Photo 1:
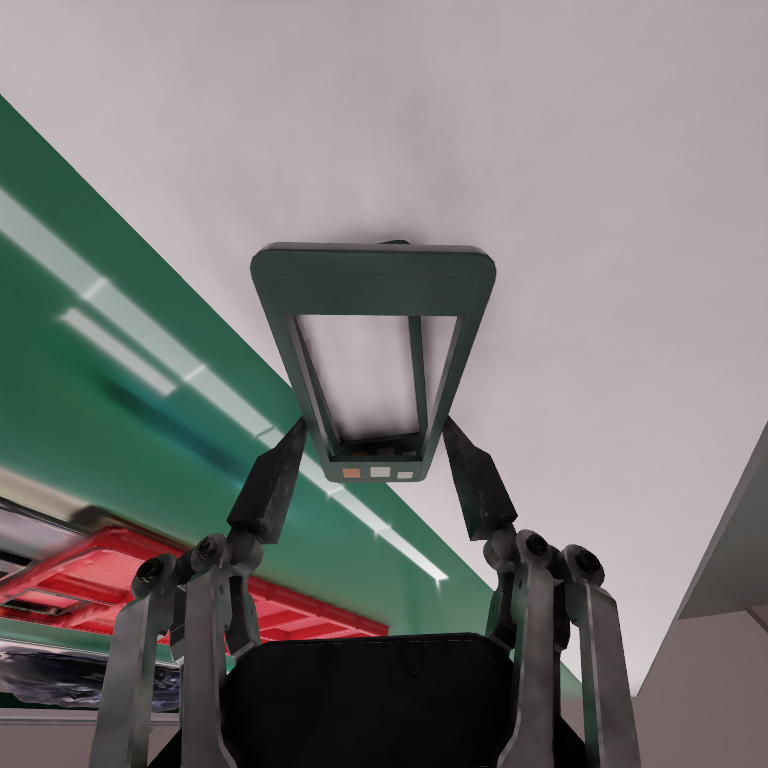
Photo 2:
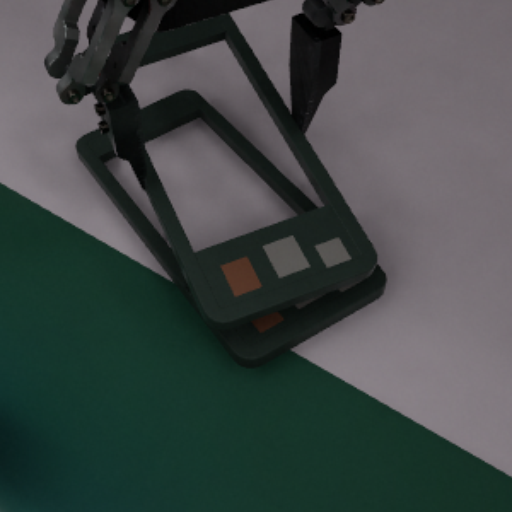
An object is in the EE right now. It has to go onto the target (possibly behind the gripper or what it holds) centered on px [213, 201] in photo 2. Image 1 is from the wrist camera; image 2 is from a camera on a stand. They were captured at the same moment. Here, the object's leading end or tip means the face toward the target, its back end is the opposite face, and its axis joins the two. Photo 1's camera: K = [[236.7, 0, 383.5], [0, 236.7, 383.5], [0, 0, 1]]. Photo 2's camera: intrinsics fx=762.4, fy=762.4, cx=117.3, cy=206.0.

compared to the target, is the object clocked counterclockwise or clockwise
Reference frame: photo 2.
clockwise
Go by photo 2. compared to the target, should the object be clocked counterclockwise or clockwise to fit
counterclockwise
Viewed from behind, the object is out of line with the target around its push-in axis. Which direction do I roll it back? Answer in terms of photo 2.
Counterclockwise
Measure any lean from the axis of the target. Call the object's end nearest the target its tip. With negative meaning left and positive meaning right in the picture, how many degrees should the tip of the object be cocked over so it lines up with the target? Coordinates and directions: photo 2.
4°
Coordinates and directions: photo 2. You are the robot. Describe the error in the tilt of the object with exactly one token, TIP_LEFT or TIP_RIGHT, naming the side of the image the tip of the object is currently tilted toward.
TIP_LEFT
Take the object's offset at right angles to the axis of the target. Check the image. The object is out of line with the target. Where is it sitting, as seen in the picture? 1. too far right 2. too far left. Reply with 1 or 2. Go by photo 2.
1
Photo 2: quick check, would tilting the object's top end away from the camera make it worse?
no
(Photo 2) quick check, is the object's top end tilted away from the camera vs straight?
no
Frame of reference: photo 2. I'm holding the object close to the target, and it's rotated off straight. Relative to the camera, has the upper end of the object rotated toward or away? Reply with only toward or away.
toward
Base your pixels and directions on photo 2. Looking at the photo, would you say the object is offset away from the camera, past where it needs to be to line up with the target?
Yes
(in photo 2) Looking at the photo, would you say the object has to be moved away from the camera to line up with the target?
No
